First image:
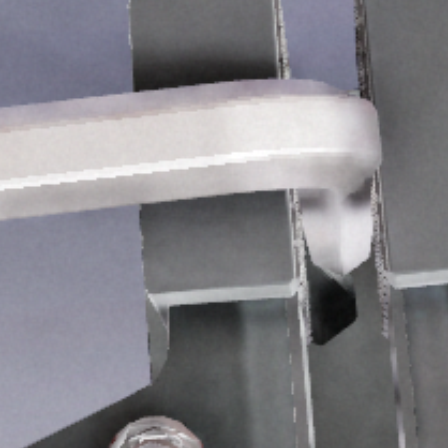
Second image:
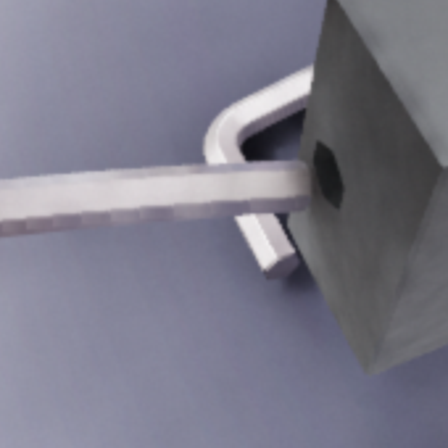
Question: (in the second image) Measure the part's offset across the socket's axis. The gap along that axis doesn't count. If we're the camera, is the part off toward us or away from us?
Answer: away from us

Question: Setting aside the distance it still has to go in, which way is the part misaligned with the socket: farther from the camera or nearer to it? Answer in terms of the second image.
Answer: Farther

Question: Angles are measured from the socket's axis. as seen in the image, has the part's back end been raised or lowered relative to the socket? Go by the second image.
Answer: it's been raised.

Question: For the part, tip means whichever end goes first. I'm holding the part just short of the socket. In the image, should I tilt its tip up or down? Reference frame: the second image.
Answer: Up

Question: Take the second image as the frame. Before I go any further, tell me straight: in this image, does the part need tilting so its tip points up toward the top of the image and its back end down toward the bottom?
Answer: Yes
